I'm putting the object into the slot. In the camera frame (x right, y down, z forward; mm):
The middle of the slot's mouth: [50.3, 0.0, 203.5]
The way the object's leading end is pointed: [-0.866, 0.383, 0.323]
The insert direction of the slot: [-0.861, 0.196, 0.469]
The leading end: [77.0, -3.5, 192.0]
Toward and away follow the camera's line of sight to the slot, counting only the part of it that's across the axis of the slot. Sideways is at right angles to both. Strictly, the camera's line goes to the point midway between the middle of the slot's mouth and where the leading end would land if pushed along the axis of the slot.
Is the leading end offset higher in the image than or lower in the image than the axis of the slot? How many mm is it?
Lower, 2 mm

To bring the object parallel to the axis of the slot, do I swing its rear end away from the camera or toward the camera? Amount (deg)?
Toward, 8.1°

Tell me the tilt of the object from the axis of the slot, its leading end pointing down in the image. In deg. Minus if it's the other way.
11.0

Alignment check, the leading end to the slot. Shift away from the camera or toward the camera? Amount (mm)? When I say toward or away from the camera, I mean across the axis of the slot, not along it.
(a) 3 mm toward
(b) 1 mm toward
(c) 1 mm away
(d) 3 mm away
a
